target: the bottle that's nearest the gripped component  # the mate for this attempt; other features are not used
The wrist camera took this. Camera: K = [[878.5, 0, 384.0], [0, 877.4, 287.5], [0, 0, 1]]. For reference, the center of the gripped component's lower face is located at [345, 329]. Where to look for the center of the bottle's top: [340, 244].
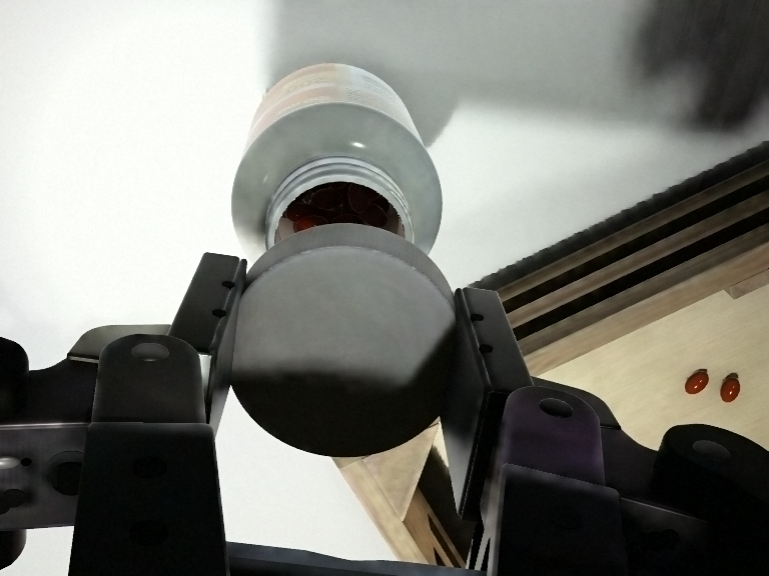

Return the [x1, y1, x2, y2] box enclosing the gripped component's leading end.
[232, 222, 458, 426]
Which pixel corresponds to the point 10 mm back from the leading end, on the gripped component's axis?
[344, 356]
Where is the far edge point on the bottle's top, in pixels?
[345, 310]
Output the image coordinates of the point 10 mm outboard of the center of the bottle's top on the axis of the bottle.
[341, 260]
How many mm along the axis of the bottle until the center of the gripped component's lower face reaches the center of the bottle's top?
56.7 mm
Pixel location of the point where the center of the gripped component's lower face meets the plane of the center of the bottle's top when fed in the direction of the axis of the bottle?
[337, 223]
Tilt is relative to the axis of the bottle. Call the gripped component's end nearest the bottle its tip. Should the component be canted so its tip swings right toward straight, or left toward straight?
Left
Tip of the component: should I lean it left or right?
Left.
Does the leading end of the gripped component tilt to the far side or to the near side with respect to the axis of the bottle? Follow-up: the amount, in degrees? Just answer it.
1° to the far side
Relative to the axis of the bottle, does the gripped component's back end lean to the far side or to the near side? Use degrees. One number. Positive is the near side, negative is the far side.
1
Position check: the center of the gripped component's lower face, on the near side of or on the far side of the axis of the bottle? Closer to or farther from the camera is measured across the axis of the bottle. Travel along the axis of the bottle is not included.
Near side
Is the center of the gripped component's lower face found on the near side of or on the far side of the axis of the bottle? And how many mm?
5.5 mm to the near side
